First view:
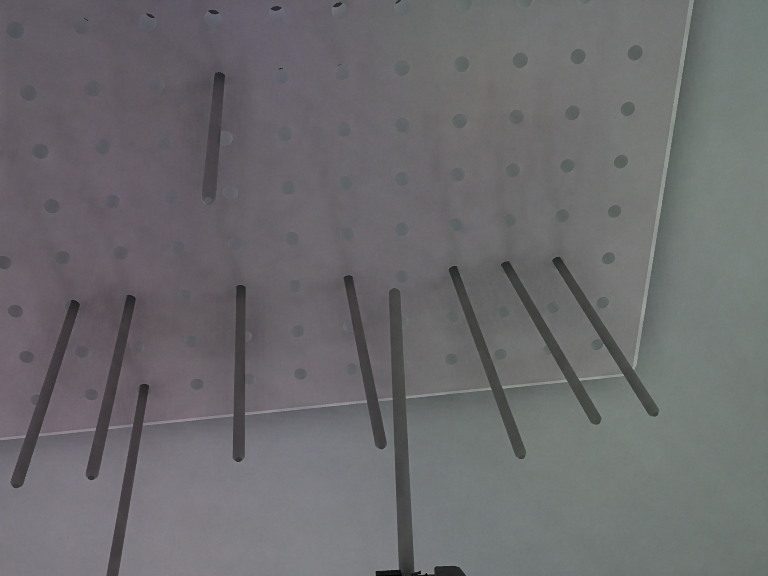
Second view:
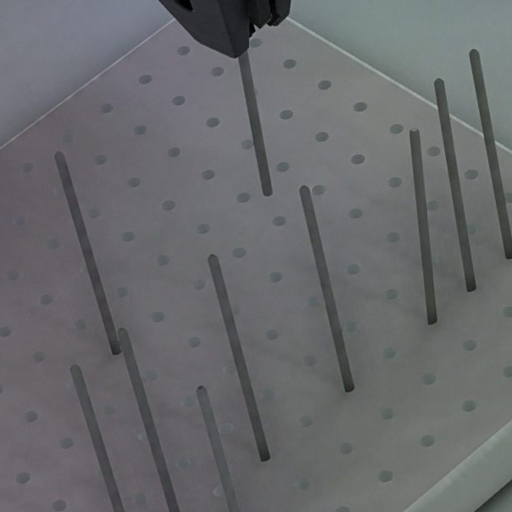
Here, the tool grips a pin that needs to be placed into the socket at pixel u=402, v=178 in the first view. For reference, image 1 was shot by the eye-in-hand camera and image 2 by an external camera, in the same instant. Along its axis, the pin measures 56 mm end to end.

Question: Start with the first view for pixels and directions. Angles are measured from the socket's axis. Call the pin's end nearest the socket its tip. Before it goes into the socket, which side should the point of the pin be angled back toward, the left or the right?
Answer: It should be angled back toward the left.
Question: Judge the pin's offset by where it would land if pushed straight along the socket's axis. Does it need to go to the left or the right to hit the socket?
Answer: right
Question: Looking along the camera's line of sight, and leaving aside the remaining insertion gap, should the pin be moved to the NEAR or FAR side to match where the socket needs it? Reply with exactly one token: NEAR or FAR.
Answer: NEAR
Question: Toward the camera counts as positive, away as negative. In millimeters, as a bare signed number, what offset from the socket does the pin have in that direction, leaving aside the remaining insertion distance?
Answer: -1.5
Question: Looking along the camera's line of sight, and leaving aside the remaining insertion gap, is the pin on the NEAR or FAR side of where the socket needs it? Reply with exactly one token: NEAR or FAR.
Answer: FAR
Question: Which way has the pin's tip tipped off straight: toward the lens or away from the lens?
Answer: Toward the lens, by 11°.
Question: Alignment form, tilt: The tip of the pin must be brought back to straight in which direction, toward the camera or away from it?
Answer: The tip must be brought back 11° away from the camera.
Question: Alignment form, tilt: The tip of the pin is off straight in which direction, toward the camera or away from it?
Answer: The tip is off straight by 11° toward the camera.
